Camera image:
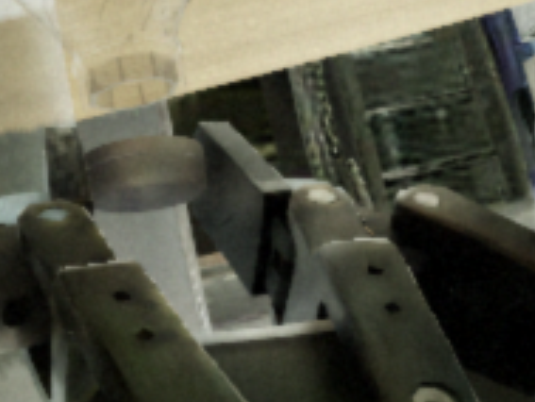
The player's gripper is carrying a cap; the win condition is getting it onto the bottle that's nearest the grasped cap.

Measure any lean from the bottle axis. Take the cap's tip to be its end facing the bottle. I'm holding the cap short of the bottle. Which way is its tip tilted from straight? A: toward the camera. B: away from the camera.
B
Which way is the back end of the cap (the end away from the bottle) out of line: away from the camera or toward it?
Toward it
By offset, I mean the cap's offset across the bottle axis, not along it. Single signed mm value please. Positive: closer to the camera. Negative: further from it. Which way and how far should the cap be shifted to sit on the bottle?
-5.9
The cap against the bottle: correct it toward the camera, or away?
away
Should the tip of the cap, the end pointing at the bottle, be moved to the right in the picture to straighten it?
No
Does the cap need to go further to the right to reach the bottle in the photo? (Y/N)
Y
